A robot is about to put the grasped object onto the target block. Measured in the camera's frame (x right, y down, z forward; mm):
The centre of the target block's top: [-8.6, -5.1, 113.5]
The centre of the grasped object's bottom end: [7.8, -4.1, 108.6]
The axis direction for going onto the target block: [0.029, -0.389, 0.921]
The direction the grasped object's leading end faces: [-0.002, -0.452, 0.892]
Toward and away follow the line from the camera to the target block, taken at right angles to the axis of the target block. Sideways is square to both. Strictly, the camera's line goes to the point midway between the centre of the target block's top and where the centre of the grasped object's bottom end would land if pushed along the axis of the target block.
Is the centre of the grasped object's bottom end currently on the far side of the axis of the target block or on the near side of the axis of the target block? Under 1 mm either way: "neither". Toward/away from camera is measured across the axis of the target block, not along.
Near side
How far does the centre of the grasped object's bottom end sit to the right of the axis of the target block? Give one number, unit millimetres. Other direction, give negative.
16
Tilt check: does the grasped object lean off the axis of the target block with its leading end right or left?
Left
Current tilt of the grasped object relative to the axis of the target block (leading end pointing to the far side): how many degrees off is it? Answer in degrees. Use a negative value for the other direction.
-4
